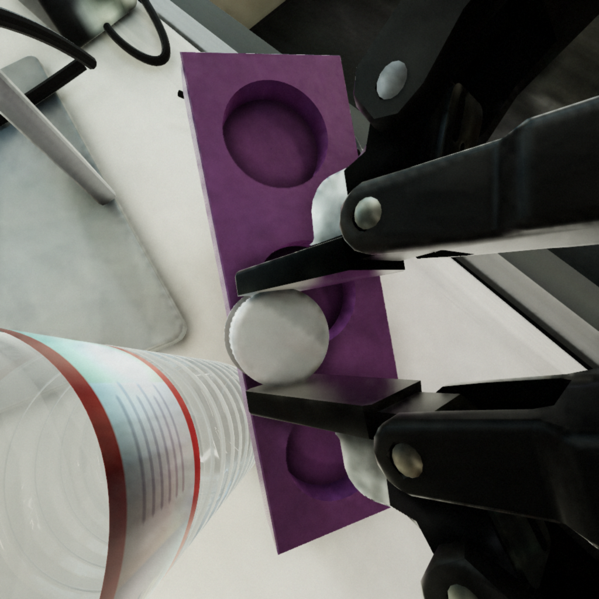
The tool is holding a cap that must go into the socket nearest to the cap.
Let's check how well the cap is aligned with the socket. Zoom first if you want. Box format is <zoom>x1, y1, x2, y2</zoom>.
<zoom>50, 170, 400, 520</zoom>
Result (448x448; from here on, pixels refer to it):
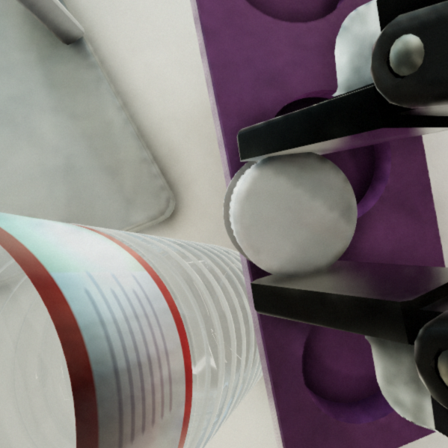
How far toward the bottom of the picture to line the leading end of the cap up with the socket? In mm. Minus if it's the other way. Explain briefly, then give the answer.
Leading end at [282, 209], socket at [329, 157]
Gap along the axis ≈ 0.5 mm
Pushed straight in, it lands at [282, 209]
Its miss has a component of 51.2 px toward the bottom of the picture
Scale that way ≈ 4.21 px/mm
Offset = 51.2 / 4.21 = 12.2 mm
Final answer: -12.2
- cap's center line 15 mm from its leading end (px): [297, 213]
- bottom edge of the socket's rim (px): [329, 226]
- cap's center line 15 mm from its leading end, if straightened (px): [297, 215]
